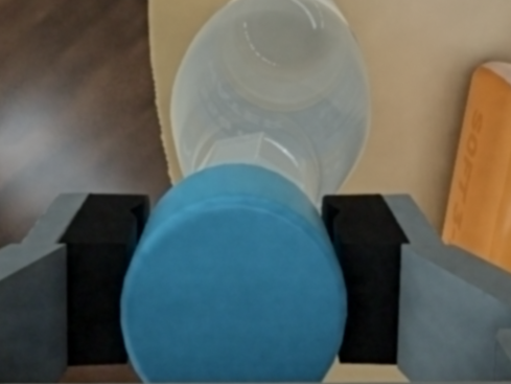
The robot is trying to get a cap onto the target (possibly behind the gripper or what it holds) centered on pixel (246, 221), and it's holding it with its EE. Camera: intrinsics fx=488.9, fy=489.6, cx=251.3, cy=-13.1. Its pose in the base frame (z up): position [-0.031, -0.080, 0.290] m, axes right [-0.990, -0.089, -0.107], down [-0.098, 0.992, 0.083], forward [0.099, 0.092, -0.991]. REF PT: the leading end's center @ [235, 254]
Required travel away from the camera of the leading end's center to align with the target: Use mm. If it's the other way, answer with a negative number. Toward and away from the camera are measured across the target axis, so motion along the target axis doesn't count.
-0.5

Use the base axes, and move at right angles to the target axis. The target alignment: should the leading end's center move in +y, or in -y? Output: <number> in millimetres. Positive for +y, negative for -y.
-0.4

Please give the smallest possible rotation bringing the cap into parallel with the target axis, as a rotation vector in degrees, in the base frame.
[-6, 7, 0]

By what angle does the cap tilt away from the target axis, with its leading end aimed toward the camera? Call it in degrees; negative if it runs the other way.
-7

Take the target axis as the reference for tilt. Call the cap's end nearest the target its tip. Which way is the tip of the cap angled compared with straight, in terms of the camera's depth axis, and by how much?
Away from the camera, 7°

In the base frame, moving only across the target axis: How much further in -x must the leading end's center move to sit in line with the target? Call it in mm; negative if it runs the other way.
0.8

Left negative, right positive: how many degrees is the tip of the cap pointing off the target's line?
-6°

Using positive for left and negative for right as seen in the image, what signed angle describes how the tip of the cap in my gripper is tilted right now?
6°

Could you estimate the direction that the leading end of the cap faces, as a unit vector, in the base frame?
[0.12, 0.11, -0.99]
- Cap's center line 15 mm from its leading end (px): [234, 314]
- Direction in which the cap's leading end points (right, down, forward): [-0.03, 0.02, 1.00]

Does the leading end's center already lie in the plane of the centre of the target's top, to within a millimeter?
No
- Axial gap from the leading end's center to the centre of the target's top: 9.3 mm
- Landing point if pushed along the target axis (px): [242, 223]
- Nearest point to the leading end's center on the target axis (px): [239, 253]
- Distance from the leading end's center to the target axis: 0.9 mm
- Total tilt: 10 degrees
